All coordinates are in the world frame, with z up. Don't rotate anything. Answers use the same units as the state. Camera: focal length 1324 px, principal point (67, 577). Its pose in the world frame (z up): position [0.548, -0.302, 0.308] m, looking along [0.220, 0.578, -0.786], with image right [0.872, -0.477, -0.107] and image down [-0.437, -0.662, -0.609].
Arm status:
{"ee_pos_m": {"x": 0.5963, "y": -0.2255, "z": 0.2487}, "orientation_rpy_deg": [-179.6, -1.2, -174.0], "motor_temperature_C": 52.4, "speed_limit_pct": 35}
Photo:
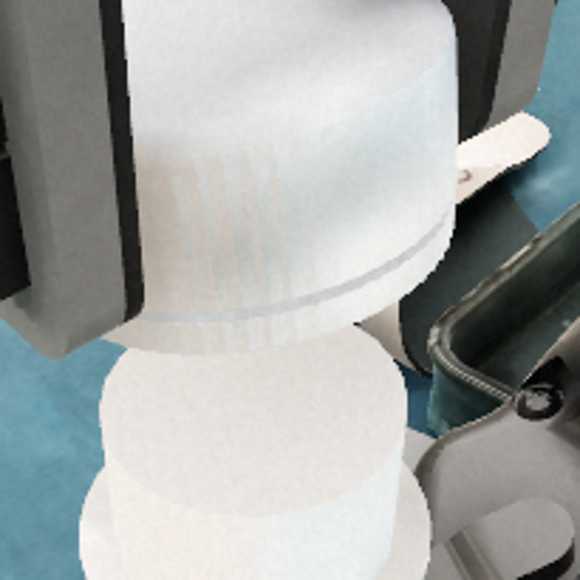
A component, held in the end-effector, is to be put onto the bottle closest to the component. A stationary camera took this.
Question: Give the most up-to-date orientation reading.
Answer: [-179.6, -1.2, -174.0]
